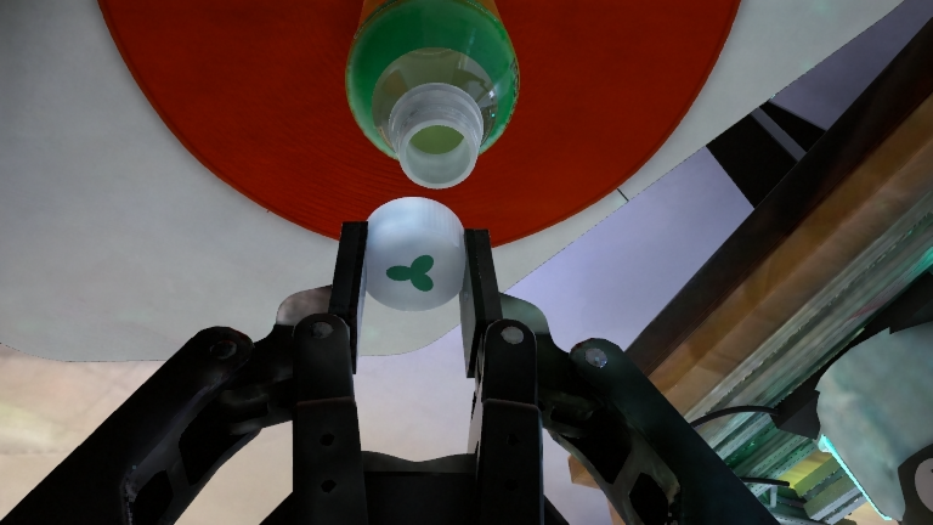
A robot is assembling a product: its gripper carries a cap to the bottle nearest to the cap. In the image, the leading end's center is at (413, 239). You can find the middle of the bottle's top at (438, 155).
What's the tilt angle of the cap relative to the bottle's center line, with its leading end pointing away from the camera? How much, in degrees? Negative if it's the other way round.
0
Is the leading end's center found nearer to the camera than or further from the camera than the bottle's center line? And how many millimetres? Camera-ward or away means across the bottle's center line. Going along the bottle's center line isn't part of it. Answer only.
12.0 mm further
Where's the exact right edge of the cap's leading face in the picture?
(465, 237)
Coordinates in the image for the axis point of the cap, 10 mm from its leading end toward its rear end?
(413, 259)
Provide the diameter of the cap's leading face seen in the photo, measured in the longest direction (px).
103
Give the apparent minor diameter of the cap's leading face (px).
84
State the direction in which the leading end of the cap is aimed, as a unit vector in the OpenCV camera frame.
[-0.07, -0.61, 0.79]
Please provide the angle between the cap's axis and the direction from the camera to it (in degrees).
36
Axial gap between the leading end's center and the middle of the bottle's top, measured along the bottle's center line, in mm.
28.7 mm
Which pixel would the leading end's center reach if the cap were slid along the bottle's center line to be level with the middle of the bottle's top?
(413, 188)
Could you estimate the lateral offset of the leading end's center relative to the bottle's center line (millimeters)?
14.6
